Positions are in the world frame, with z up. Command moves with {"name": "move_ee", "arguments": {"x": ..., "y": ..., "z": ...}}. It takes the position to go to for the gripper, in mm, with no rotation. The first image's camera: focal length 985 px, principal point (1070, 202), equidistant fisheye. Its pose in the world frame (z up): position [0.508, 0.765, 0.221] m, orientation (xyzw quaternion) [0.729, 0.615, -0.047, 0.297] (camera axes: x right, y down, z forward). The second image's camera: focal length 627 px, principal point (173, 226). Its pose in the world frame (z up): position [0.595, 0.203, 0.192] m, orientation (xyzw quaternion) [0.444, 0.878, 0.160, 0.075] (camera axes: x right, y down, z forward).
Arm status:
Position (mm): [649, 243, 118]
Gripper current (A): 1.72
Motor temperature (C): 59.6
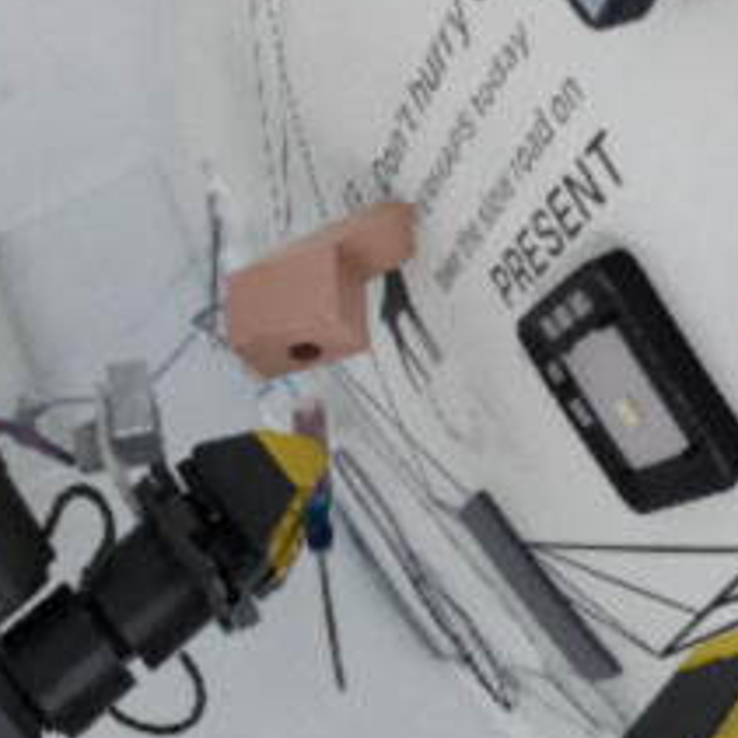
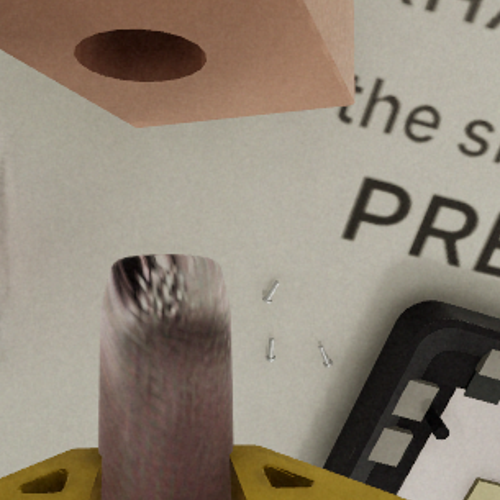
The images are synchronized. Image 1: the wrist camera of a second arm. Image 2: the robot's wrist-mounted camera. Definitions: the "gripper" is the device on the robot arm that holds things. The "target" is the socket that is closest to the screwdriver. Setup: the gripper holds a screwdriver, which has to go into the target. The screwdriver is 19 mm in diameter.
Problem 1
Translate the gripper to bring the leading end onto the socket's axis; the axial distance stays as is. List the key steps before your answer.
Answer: Now at [649, 243, 118]
Move by [3, -4, 0]
x: 649 + 3 = 652
y: 243 - 4 = 239
z: 118 + 0 = 118
=> {"name": "move_ee", "arguments": {"x": 652, "y": 239, "z": 118}}
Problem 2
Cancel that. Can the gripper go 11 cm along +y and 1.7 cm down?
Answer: {"name": "move_ee", "arguments": {"x": 649, "y": 353, "z": 101}}
